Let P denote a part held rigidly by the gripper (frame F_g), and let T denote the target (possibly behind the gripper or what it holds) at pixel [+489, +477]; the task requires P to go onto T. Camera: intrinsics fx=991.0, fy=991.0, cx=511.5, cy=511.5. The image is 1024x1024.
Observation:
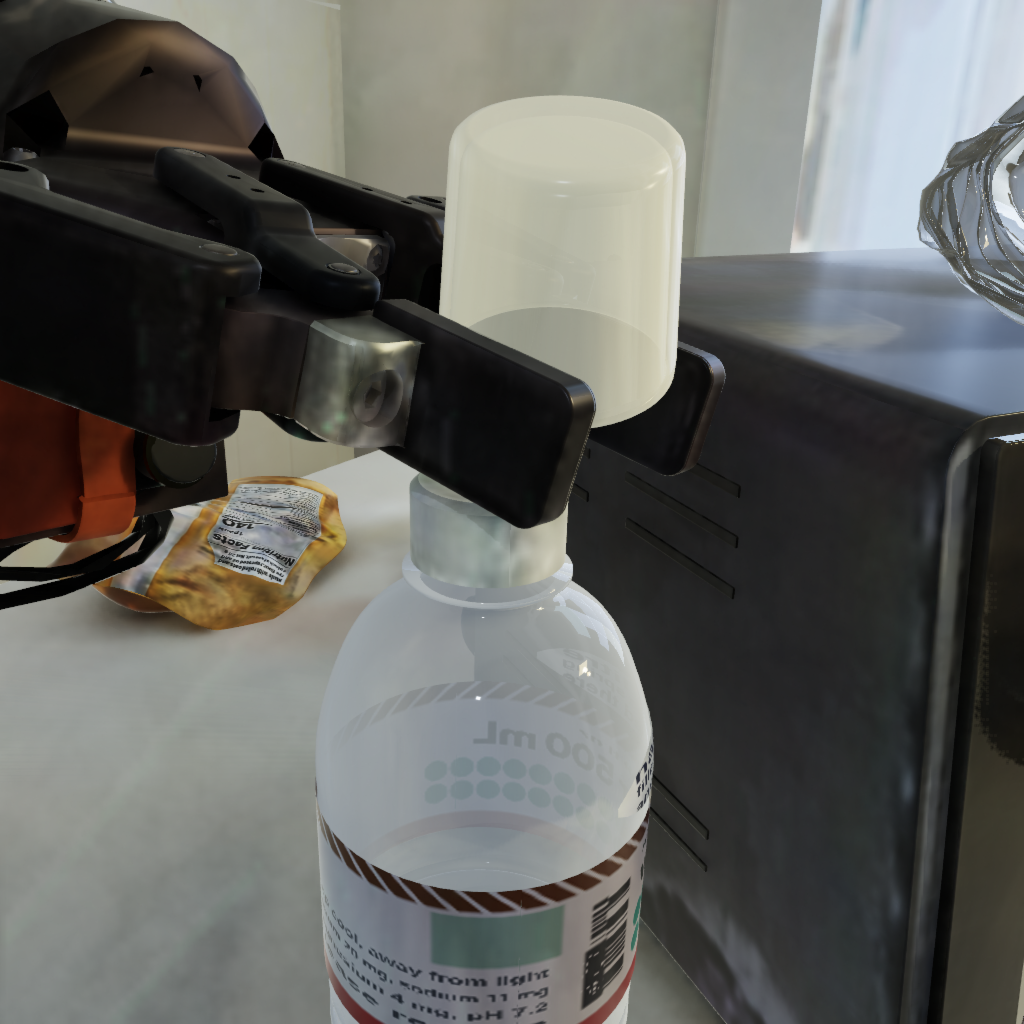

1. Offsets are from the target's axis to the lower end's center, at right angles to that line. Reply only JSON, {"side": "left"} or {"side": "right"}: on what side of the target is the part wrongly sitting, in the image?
{"side": "right"}
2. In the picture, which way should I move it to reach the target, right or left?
left
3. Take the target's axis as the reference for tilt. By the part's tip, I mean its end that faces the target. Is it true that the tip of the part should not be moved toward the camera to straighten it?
No
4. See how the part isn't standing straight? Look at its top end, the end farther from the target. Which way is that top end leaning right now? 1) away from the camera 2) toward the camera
2
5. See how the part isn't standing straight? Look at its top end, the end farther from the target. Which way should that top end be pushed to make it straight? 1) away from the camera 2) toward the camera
1
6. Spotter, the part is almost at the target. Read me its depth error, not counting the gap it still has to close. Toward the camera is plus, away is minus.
-4.5 mm
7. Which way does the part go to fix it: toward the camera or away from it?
Toward the camera, 4.5 mm.
